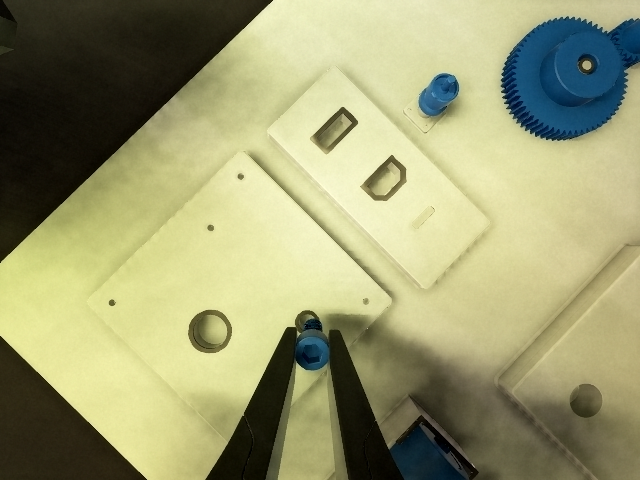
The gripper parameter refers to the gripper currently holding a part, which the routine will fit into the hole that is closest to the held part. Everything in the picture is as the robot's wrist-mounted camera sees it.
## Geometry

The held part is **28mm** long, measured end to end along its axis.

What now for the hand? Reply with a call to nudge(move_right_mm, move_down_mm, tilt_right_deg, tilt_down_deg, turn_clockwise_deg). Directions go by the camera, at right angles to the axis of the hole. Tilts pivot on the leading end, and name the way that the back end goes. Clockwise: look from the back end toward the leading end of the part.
nudge(-2.8, 2.6, 1, -5, 0)
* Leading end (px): (313, 326)
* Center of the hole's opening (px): (307, 323)
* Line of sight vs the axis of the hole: 14°
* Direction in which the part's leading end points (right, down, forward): [-0.01, -0.07, 1.00]

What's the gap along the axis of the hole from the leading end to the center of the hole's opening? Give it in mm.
Can't tell exactly from nearly end-on: probably 11 to 28 mm. A look from the side would settle it.
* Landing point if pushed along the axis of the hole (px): (312, 317)
